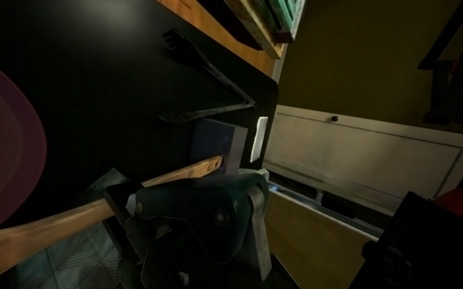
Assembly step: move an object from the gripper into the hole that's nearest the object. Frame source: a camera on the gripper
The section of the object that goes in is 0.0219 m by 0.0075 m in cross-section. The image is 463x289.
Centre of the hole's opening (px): [221, 162]
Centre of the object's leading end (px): [219, 161]
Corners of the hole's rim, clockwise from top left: [220, 155], [224, 156], [222, 169], [218, 167]
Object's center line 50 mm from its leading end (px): [204, 167]
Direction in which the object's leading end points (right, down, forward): [0.36, -0.09, 0.93]
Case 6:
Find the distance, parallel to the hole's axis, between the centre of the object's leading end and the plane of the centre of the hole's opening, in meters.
Can't tell exactly from this far: about 0.000 to 0.025 m. A closer look would help.
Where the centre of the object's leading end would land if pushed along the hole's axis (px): [221, 160]
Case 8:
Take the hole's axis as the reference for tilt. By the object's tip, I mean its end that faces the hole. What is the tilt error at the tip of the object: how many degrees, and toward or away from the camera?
10.9° away from the camera
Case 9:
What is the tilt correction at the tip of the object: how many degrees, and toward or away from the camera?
10.9° toward the camera
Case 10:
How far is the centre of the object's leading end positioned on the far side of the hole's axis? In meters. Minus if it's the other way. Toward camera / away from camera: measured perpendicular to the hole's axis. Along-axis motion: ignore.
-0.001
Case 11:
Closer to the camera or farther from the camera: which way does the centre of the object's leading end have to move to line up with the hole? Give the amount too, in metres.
Farther, 0.001 m
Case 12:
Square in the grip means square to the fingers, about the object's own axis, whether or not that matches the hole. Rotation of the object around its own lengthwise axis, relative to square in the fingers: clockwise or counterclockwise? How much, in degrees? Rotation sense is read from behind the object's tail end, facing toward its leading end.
Counterclockwise, 0.4°
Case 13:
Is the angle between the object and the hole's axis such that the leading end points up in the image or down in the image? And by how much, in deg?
Up, 5.1°
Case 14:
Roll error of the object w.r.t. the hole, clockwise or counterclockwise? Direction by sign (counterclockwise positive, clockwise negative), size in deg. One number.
-6.0
